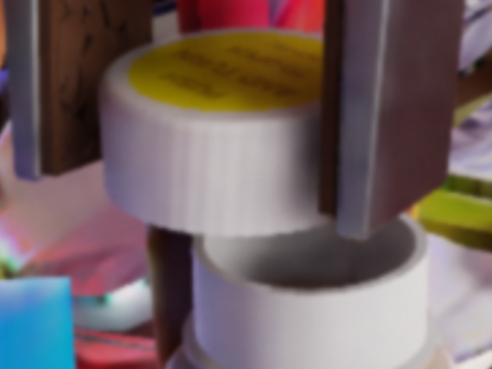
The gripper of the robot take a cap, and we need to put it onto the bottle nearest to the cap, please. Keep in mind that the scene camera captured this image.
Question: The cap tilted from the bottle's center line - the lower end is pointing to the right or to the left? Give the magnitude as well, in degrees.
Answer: 0°
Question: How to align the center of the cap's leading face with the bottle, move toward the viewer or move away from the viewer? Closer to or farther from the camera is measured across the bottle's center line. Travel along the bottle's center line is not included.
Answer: toward
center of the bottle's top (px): (309, 240)
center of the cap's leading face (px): (245, 176)
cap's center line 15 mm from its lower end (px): (242, 69)
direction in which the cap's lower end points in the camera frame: [0.04, 0.92, 0.38]
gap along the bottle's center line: 7.9 mm
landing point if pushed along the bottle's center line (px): (246, 230)
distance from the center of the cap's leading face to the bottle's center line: 8.9 mm
